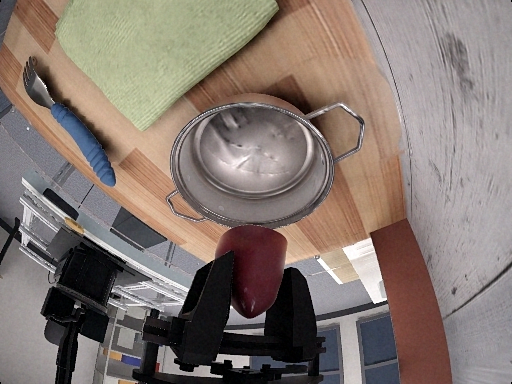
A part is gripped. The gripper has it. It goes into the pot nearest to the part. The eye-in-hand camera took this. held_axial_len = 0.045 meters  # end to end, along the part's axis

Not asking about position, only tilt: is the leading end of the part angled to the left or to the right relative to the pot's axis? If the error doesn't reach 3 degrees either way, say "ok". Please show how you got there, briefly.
Leading end at [251, 244]
30 mm back along its center line: [251, 293]
If it were straight, that would be at [249, 293]
The difference has a component of 1.2 px to the right
At about 1.95 px/mm, that's 1.2 / 1.95 = 0.6 mm
Its rear end leans asin(0.6 / 30) = 1° that way, so its leading end points to the left
Answer: ok

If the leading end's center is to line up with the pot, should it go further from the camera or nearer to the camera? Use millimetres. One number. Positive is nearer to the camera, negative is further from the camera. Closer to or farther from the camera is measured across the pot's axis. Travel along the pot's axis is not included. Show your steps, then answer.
Leading end at [251, 244], pot at [250, 182]
Gap along the axis ≈ 26.9 mm
Pushed straight in, it lands at [253, 209]
Its miss has a component of 26.8 px further from the camera
Scale that way ≈ 1.11 px/mm
Offset = 26.8 / 1.11 = 24.1 mm
Answer: +24.1

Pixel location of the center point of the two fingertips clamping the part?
[252, 265]

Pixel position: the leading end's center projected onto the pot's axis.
[247, 219]
